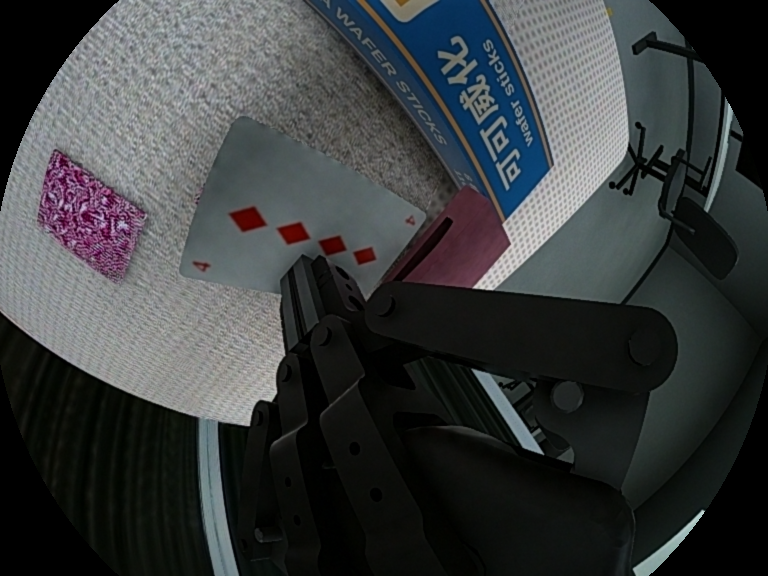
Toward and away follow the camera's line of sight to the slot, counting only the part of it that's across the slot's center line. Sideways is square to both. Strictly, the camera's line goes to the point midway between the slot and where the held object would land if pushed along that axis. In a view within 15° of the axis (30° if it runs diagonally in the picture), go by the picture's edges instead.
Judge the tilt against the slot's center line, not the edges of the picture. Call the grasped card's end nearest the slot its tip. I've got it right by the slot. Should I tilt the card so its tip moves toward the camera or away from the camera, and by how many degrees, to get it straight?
Tip away from the camera, 5.7°

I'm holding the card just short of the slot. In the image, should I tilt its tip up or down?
Down

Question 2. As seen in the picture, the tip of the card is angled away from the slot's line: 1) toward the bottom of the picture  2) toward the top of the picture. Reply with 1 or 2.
2

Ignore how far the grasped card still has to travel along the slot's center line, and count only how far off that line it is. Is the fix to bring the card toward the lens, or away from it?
Toward the lens, 7.7 mm.

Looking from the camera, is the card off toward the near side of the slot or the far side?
Far side

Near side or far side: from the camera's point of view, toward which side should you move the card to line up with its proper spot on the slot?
Near side
